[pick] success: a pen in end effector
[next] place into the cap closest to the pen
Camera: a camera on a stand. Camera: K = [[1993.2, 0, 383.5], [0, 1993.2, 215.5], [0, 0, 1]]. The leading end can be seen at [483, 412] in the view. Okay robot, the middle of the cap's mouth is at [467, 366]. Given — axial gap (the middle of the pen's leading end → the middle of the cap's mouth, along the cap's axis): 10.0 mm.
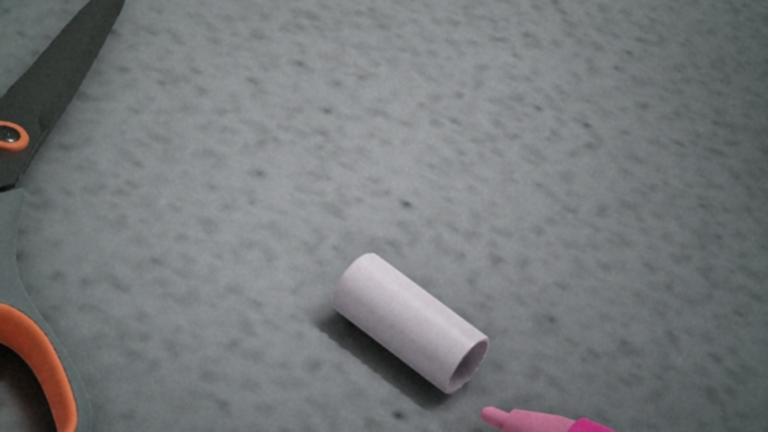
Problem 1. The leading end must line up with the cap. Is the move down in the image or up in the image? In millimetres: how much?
6.3 mm up

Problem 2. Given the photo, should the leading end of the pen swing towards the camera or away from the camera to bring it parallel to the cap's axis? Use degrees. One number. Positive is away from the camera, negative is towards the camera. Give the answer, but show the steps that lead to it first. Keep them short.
If it were straight, the pen would be seen about 75° from end-on
It's seen about 68° from end-on
Its back end leans 75 - 68 = 7° towards the camera, so its leading end points away from the camera
So: -7

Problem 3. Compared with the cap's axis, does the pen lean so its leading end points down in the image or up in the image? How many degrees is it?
13° down
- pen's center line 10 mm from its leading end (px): [521, 428]
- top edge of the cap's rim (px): [486, 341]
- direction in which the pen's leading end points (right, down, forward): [-0.83, -0.32, 0.44]
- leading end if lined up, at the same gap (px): [501, 391]
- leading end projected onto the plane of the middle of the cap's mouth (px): [449, 387]
